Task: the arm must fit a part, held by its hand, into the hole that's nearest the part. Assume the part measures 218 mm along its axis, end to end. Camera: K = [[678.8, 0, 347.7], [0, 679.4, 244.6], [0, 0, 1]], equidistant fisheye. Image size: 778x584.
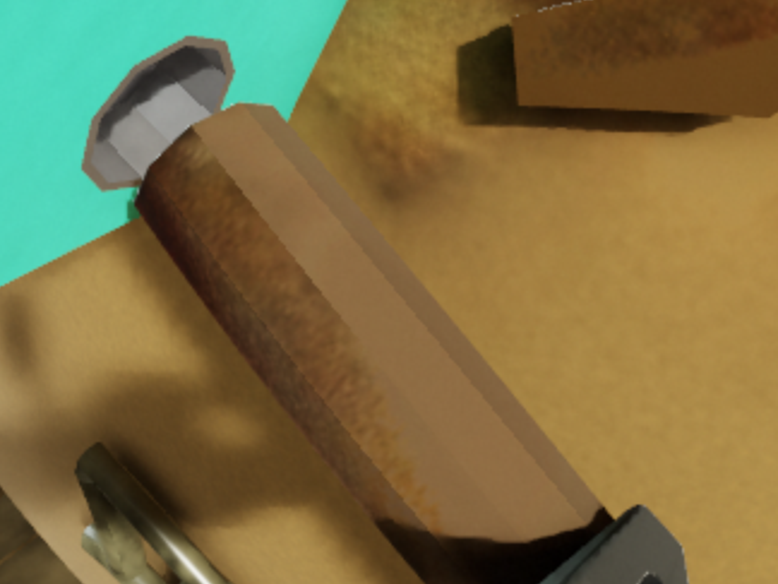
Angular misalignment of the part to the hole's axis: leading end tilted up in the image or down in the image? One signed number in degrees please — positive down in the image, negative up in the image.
-8

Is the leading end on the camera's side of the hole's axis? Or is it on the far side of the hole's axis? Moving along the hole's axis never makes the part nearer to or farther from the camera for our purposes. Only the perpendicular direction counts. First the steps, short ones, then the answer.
Leading end at (206, 161), hole at (161, 116)
Gap along the axis ≈ 14.3 mm
Pushed straight in, it lands at (163, 120)
Its miss has a component of 3.9 px away from the camera
Scale that way ≈ 2.33 px/mm
Offset = 3.9 / 2.33 = 1.7 mm
Answer: far side

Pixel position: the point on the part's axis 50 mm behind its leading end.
(357, 355)

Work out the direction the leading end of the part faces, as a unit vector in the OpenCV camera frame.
[-0.62, -0.76, 0.21]

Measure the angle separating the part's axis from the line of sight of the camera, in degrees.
65°
